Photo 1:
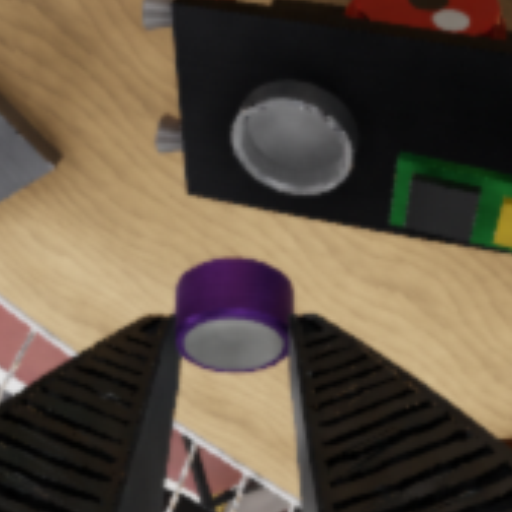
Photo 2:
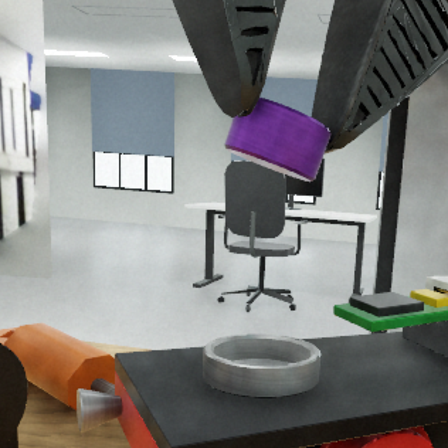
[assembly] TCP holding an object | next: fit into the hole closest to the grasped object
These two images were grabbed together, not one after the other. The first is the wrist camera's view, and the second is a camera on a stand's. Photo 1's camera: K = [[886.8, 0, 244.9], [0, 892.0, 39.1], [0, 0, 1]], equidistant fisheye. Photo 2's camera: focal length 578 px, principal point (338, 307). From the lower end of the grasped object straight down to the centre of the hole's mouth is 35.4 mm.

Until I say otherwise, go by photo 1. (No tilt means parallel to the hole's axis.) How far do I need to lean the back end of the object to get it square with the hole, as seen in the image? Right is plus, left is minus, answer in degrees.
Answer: -16.7°
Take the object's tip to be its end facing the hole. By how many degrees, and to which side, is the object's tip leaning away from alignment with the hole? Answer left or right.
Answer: 16.7 degrees, left
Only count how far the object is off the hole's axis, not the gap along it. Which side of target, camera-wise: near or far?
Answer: Near.
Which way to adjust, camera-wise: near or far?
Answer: Far.
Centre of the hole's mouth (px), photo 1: (291, 149)
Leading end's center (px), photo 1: (234, 289)
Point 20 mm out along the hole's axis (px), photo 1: (260, 227)
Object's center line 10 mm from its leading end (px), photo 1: (233, 345)
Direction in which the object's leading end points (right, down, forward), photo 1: [0.01, -0.63, 0.77]
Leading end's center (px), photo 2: (269, 165)
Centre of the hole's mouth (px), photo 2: (263, 348)
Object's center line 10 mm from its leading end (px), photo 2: (286, 114)
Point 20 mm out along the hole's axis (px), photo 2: (267, 248)
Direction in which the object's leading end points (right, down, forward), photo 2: [-0.34, 0.93, 0.13]
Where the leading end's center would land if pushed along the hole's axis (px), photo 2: (261, 346)
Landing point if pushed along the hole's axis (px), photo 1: (293, 141)
